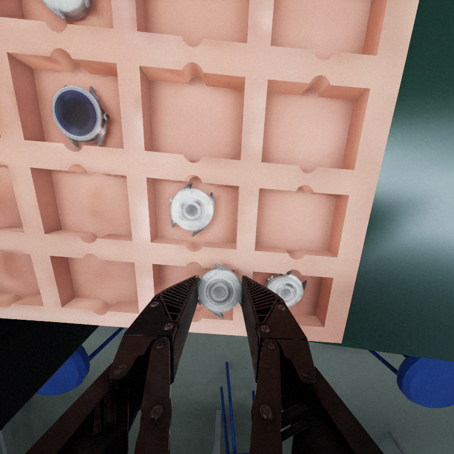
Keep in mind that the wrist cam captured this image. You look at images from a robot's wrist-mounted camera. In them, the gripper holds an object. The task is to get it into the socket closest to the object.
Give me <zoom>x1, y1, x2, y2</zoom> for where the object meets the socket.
<zoom>130, 150, 410, 430</zoom>
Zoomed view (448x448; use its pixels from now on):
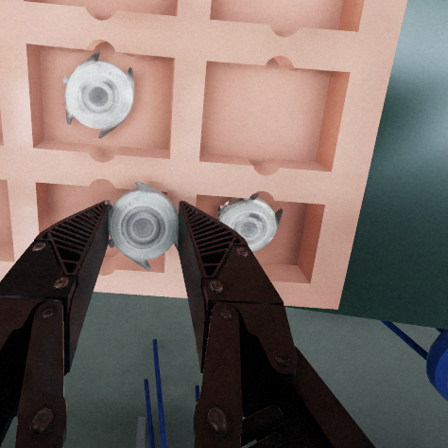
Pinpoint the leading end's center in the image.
[143, 220]
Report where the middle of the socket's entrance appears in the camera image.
[103, 229]
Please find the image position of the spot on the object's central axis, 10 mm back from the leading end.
[143, 227]
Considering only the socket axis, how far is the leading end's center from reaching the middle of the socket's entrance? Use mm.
8 mm
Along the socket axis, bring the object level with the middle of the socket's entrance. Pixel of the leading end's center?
[144, 212]
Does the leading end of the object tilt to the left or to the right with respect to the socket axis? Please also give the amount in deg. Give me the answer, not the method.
Right, 2°
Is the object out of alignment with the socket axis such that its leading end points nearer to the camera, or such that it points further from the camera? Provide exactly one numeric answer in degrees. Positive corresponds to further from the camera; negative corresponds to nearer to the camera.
10
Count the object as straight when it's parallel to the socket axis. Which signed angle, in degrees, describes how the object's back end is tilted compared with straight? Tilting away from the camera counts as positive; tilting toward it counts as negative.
-10°
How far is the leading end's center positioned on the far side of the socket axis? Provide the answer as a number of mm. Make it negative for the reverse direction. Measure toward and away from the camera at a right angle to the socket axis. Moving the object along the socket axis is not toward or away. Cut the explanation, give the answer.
-18
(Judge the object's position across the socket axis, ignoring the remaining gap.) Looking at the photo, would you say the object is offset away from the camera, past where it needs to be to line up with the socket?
No
